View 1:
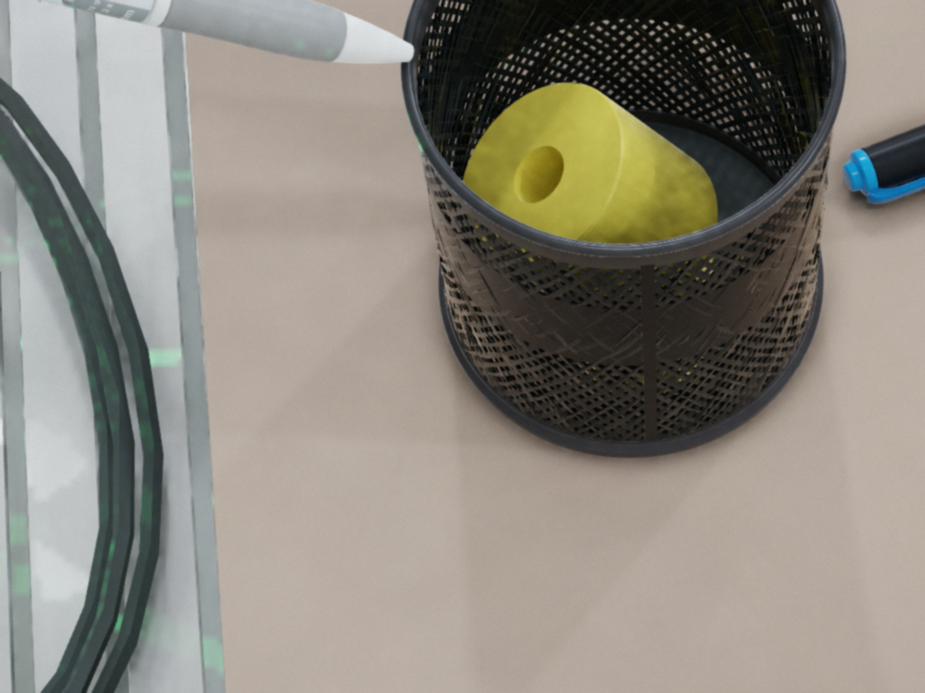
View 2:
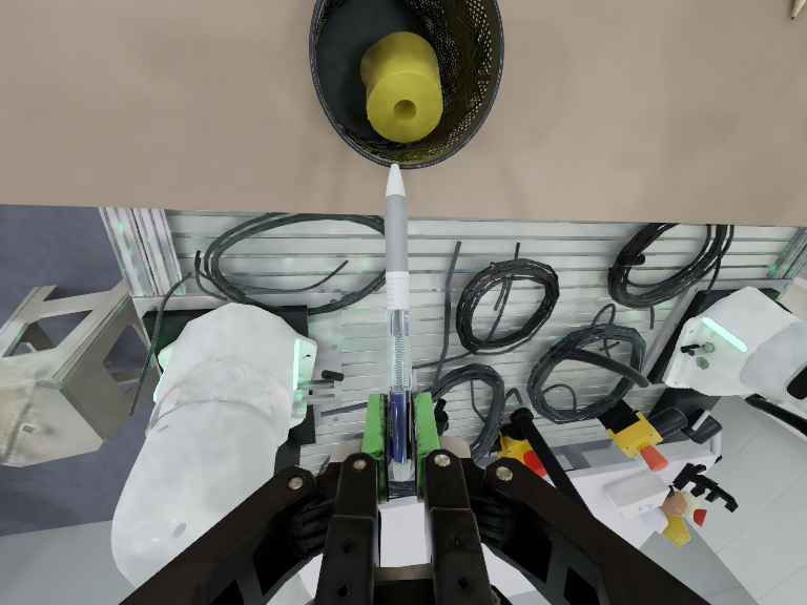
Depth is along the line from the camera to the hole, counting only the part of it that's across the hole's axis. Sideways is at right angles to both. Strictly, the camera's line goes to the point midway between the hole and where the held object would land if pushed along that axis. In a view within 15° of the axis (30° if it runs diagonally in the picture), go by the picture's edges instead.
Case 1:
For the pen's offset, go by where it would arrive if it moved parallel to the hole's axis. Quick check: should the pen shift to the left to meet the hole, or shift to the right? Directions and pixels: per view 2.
It should shift to the right.
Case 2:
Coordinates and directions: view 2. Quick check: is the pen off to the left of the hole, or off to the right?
It's off to the left.
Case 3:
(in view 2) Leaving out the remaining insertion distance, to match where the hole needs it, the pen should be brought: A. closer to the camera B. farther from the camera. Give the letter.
B
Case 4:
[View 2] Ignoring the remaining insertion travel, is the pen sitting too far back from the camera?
No.
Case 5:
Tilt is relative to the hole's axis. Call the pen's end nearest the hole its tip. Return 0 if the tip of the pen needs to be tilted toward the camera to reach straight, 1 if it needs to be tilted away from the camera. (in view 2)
1
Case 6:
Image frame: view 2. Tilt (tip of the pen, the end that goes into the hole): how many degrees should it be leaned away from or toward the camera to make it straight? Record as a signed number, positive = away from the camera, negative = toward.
23°
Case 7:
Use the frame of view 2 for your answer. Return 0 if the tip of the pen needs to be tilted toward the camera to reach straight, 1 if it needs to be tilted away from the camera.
1
